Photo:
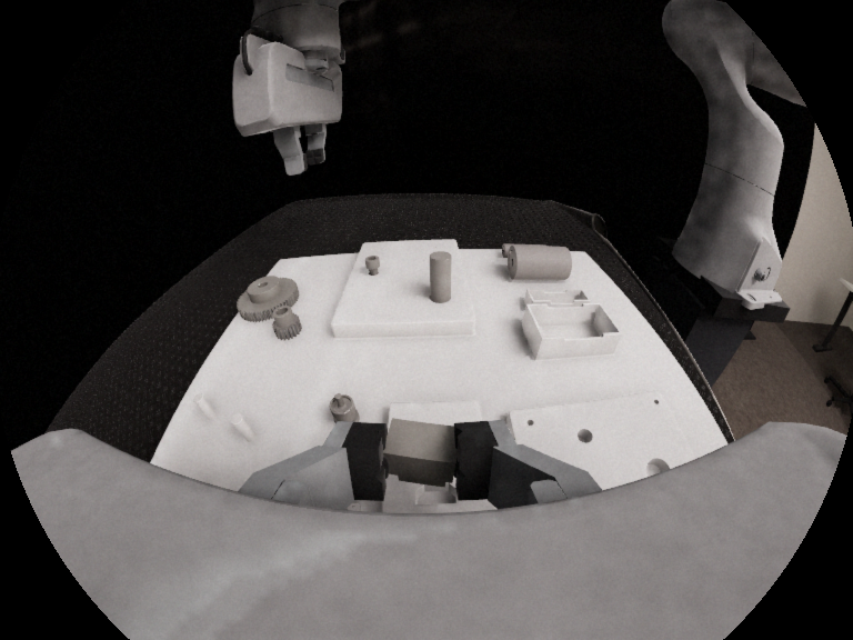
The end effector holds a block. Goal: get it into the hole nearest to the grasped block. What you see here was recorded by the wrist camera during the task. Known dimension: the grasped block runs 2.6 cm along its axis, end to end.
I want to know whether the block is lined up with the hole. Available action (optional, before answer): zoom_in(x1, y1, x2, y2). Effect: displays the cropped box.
zoom_in(360, 400, 480, 520)
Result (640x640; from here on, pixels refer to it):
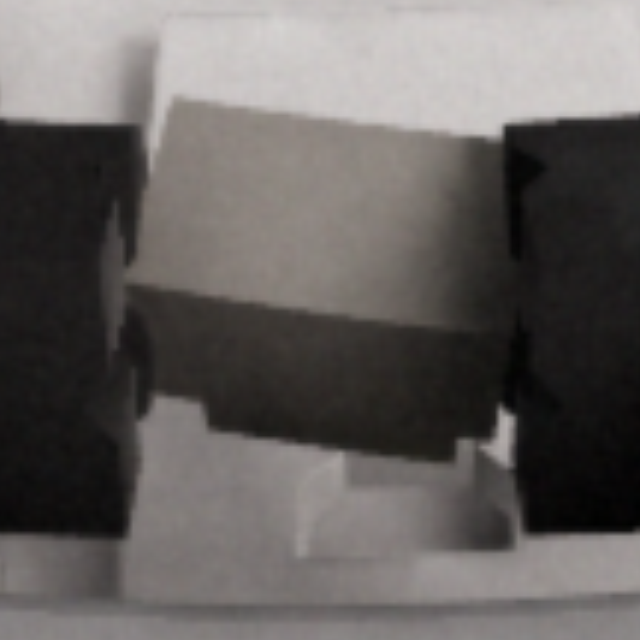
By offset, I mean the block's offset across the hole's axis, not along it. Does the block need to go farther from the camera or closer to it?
Farther from the camera, by 3.0 mm.
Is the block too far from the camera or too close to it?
Too close to the camera, by 3.0 mm.
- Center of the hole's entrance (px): [410, 499]
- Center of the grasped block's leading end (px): [340, 395]
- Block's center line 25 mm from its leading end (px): [333, 220]
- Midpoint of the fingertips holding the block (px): [325, 218]
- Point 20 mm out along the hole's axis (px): [411, 413]
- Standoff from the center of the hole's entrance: 31.1 mm
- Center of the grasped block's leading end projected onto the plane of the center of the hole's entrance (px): [352, 534]
